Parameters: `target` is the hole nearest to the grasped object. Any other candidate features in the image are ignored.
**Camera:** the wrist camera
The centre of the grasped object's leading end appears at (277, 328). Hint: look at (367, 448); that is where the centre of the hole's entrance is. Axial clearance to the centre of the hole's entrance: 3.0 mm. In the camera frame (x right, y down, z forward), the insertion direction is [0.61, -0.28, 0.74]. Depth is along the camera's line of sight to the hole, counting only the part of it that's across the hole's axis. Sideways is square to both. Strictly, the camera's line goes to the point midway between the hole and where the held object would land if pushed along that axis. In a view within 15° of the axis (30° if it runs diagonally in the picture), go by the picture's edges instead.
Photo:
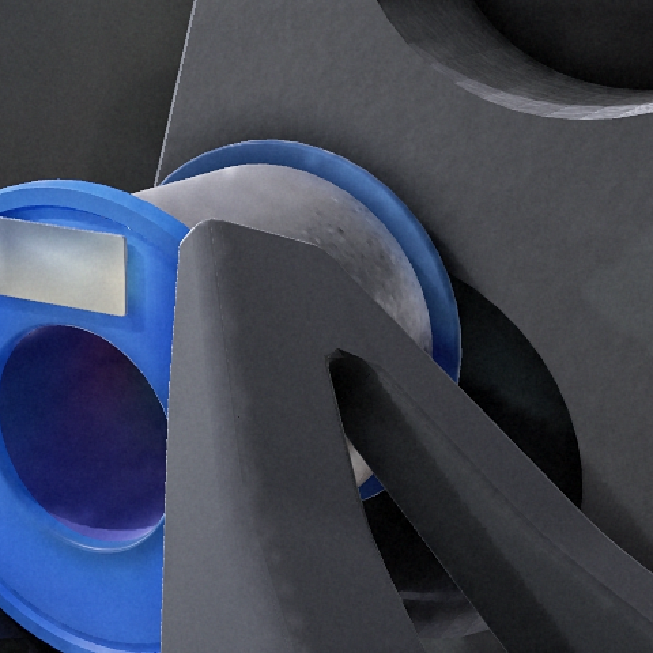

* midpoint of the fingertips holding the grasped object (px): (94, 401)
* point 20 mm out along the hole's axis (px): (285, 514)
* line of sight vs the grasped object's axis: 32 deg
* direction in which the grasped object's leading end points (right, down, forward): [0.56, -0.26, 0.79]
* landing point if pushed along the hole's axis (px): (289, 322)
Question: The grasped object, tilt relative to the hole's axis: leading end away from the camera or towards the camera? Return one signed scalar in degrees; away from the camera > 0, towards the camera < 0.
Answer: 4
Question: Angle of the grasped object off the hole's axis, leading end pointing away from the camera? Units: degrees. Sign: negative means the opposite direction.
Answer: 4
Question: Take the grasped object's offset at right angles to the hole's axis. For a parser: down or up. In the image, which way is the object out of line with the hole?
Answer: up
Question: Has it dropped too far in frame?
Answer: No
